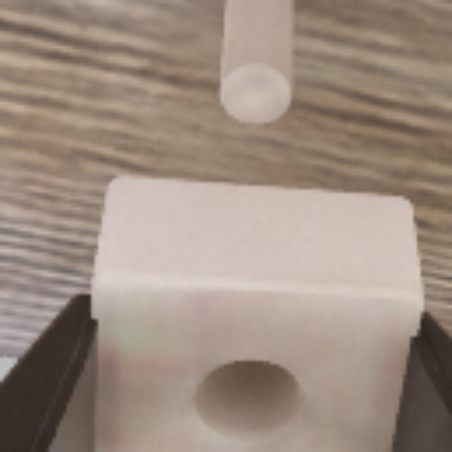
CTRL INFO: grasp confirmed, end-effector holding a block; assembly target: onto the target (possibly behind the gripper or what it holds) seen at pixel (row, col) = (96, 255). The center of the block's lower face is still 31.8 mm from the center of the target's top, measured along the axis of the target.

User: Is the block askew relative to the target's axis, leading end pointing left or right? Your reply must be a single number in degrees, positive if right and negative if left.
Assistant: 0

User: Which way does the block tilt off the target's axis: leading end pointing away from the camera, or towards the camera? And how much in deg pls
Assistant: 1° away

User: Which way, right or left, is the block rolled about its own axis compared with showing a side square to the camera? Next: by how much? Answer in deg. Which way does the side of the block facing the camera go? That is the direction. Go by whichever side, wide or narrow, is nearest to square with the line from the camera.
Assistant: 4° right

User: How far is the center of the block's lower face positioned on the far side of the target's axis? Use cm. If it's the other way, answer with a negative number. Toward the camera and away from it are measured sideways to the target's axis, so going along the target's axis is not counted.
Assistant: 0.38

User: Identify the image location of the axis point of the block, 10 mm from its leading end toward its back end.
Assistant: (249, 363)

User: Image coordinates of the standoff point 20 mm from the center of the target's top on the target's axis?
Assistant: (251, 197)

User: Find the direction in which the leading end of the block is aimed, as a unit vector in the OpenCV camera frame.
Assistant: [-0.06, -0.56, 0.83]

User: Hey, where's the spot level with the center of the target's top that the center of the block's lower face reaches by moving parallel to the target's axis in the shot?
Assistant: (257, 122)

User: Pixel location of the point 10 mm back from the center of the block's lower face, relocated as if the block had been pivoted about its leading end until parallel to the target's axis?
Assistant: (249, 364)
